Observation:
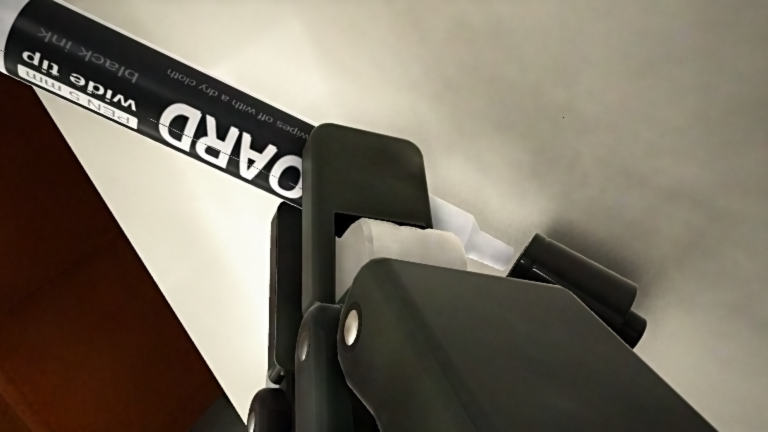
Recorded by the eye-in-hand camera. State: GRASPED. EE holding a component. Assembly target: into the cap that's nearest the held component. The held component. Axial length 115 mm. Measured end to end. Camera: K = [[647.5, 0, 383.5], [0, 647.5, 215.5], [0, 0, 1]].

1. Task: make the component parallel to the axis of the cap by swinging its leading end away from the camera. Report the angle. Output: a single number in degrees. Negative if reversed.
-20
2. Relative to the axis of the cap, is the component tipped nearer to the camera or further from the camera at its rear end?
Nearer
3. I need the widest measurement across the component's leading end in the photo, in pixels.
25 px
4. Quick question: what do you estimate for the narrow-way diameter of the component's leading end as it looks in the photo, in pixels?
9 px
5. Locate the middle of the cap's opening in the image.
(516, 262)
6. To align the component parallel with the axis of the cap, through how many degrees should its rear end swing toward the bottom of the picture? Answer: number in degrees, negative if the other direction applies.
-7
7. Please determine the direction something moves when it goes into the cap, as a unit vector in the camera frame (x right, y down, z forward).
[0.82, 0.53, -0.18]
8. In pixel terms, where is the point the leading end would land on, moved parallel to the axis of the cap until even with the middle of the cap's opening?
(515, 263)
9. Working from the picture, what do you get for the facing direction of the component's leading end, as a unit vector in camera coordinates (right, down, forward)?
[0.90, 0.42, 0.15]
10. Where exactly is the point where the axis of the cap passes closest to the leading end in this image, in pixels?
(512, 259)
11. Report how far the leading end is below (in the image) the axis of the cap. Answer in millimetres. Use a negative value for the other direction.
0.3
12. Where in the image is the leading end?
(511, 260)
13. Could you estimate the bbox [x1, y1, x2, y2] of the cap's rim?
[501, 240, 530, 283]
